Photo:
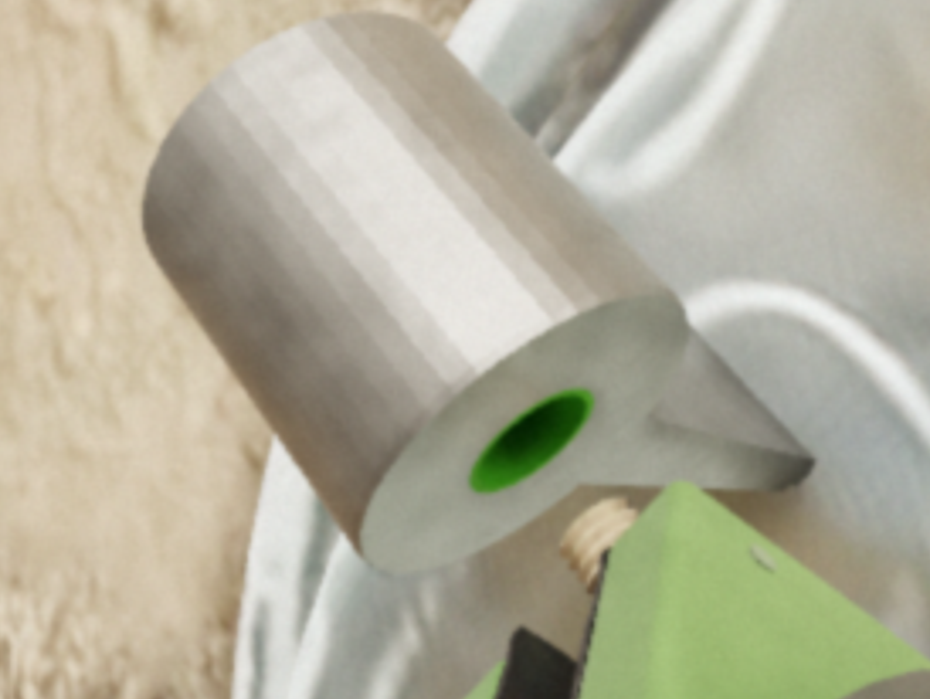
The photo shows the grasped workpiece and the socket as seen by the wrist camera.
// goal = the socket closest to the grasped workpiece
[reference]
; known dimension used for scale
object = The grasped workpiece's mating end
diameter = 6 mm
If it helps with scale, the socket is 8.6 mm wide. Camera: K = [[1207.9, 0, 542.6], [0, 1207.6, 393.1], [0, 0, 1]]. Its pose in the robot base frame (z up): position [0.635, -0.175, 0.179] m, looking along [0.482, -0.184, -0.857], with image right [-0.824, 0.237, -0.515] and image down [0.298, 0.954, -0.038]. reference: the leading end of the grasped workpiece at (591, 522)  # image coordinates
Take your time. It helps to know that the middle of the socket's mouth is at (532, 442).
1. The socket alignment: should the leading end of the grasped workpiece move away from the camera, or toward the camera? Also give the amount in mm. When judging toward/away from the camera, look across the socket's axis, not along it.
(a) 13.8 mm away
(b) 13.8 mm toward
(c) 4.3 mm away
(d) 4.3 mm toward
d
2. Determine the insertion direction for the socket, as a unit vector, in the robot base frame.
[0.46, -0.89, 0.00]
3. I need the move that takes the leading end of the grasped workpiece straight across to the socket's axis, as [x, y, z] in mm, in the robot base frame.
[-1.8, -0.9, 3.8]
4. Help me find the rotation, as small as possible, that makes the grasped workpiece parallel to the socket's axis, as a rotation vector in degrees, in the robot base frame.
[-2, -1, -1]
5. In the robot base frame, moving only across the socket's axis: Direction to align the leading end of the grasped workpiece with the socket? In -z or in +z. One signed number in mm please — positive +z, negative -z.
+3.8
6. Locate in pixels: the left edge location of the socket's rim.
(480, 484)
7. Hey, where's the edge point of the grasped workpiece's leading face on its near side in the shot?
(582, 510)
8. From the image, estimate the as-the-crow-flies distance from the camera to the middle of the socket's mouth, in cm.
7.7 cm
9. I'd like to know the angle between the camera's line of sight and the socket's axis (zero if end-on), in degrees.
68.9°
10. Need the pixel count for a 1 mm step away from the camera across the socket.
5.6
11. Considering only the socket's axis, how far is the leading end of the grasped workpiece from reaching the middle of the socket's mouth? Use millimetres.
5.4 mm
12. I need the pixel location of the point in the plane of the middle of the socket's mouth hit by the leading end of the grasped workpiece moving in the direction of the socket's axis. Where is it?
(543, 462)
